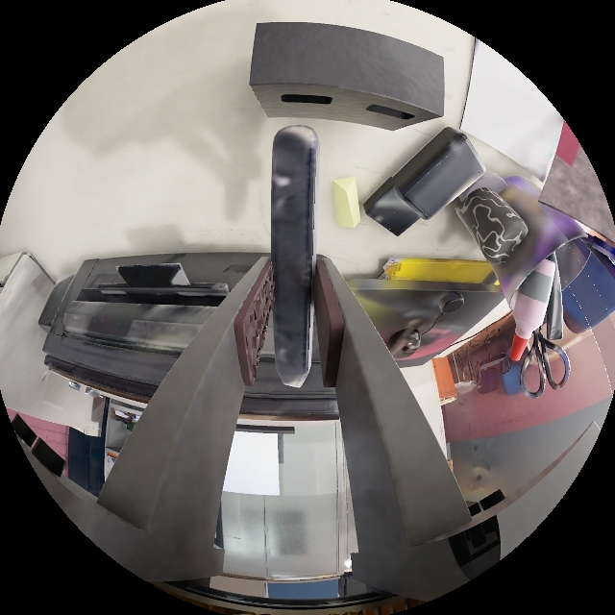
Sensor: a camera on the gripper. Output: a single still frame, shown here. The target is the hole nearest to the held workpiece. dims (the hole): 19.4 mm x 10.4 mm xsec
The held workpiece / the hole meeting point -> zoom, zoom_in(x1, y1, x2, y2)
zoom_in(140, 70, 400, 330)
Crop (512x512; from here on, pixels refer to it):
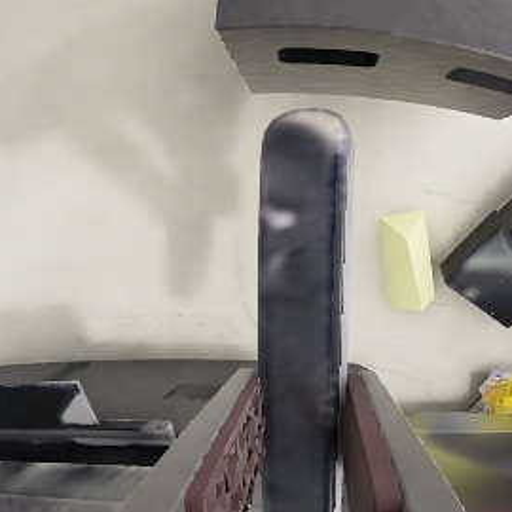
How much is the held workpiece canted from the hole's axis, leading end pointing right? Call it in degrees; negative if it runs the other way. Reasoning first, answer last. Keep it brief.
Leading end at (309, 113)
50 mm back along its center line: (303, 345)
If it were straight, that would be at (301, 336)
The difference has a component of 2.8 px right
At about 4.63 px/mm, that's 2.8 / 4.63 = 0.6 mm
Its rear end leans asin(0.6 / 50) = 1° that way, so its leading end points left
Answer: -1
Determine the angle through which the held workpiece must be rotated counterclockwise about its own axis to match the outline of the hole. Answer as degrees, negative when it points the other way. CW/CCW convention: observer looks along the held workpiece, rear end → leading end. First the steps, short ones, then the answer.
Across its leading end, its midline runs from (281, 116) to (339, 111)
Matched to the hole, that would run from (279, 113) to (340, 114)
So it's rolled about 17° counterclockwise
Answer: -17
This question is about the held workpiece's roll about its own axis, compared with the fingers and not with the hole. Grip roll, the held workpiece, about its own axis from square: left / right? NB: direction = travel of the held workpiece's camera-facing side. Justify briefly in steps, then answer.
Across its leading end, its midline runs from (281, 116) to (339, 111)
Square in the fingers, that would run from (279, 113) to (340, 114)
So it's rolled about 15° left
Answer: left
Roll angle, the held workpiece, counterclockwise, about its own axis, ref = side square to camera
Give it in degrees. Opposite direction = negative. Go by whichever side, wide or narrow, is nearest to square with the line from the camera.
17
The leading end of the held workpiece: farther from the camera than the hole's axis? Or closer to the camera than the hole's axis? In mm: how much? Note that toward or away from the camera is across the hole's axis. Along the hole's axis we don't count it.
3.4 mm farther
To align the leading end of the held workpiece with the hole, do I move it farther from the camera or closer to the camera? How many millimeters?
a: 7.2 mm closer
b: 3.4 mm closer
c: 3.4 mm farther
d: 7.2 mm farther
b
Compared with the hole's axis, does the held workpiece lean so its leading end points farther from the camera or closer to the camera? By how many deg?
10° farther
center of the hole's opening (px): (328, 57)
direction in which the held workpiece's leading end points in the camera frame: [0.03, -0.91, -0.42]
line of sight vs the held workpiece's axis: 68°
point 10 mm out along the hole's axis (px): (325, 100)
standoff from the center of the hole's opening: 12.3 mm
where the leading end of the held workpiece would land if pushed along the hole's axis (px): (313, 61)
